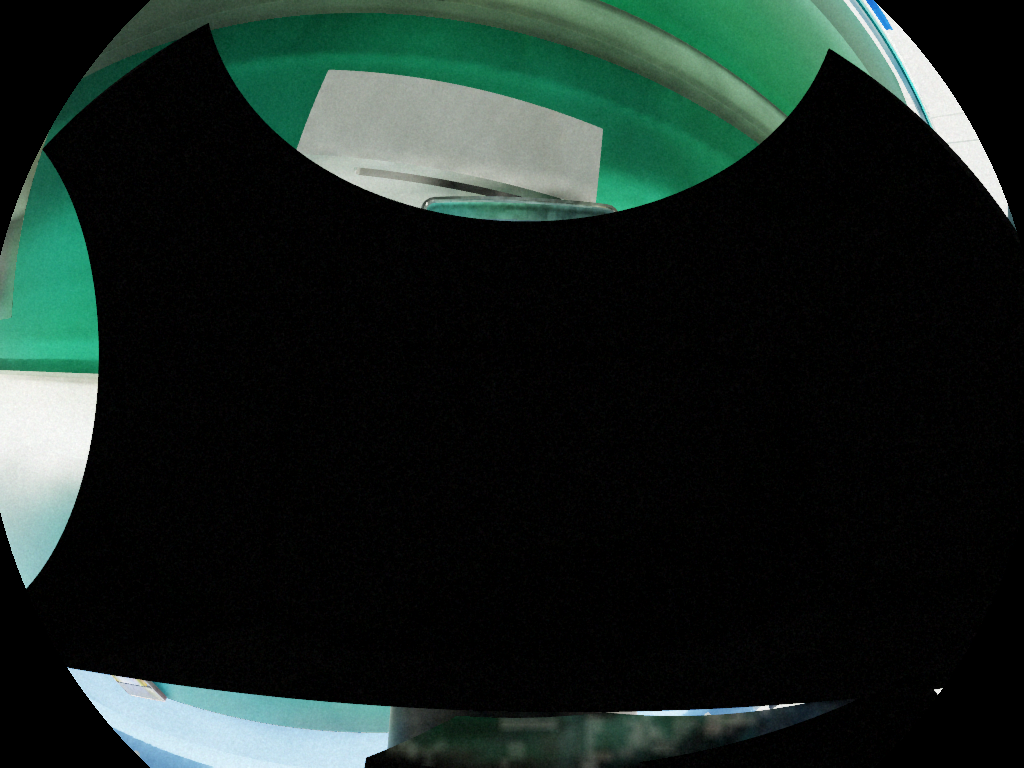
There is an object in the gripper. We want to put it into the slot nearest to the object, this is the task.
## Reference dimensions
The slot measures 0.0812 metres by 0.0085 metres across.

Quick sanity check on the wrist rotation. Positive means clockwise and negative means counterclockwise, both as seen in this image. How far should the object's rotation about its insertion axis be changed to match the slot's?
16°
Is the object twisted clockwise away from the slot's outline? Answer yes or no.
No
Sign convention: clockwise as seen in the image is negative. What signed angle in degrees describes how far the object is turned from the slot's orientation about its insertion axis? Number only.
16
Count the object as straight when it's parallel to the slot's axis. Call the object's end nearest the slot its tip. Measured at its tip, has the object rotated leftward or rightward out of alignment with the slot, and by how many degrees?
Leftward, 7°
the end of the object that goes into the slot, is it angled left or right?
left
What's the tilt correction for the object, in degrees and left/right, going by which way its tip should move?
7° right
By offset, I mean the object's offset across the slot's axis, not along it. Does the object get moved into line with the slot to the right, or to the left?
left
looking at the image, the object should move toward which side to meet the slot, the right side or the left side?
the left side
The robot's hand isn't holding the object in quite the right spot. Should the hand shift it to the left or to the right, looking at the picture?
It should shift it to the left.
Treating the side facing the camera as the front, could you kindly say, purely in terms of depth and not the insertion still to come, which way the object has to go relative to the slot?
Toward the back
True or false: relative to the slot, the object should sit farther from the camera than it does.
True
